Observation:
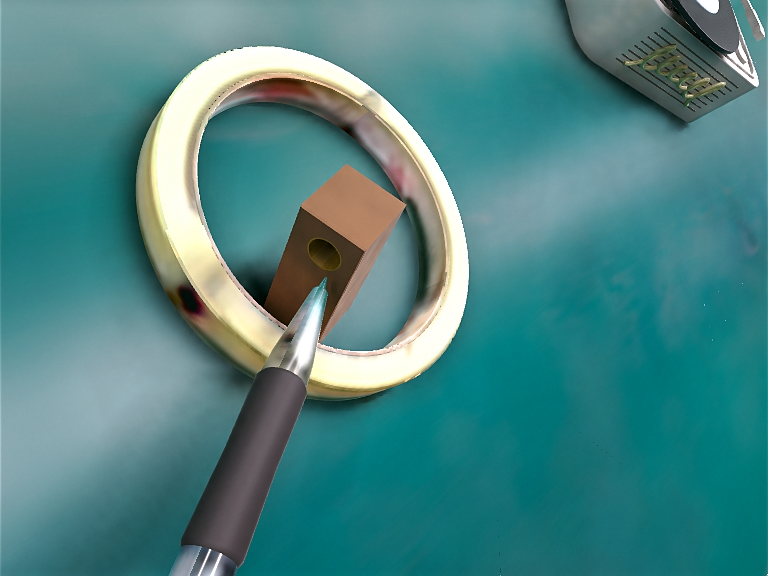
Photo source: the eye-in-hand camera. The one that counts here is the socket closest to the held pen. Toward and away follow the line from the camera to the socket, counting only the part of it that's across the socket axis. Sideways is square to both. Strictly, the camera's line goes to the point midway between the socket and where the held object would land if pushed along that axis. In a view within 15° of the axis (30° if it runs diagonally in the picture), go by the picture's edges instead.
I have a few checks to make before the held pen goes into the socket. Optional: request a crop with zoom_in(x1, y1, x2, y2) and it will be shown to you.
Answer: zoom_in(200, 230, 380, 410)
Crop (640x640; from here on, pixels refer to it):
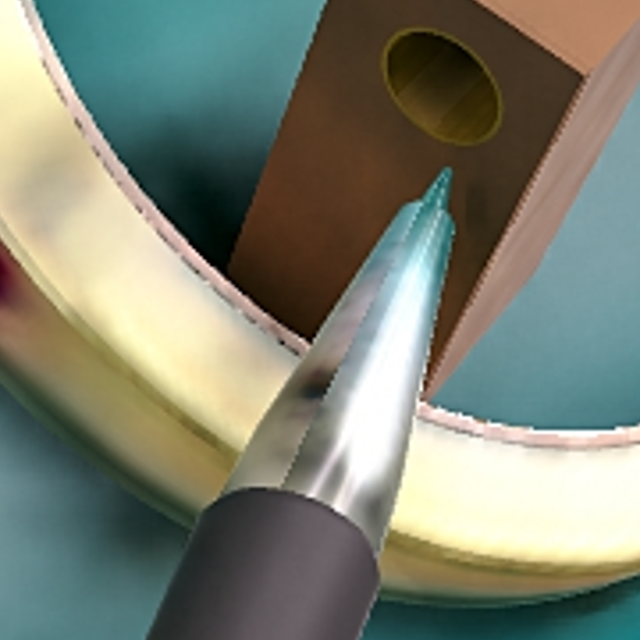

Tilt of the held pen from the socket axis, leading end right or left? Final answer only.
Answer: left

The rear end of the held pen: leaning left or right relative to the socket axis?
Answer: right

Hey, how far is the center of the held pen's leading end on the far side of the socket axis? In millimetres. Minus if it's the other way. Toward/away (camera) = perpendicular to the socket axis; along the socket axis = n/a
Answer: +1.7

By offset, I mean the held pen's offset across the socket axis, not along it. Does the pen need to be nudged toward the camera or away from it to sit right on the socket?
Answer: Toward it

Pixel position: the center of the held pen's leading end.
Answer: [447, 171]

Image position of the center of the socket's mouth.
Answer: [441, 87]

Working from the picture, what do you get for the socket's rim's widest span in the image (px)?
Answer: 131

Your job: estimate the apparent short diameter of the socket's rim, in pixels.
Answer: 85

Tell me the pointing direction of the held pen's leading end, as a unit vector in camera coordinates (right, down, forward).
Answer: [0.23, -0.71, 0.67]

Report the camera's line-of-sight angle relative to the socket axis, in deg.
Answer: 49

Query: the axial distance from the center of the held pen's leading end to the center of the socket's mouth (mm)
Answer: 2.9

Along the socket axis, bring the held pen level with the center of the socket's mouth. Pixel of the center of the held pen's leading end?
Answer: [473, 143]

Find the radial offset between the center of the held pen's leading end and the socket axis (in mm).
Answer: 3.9
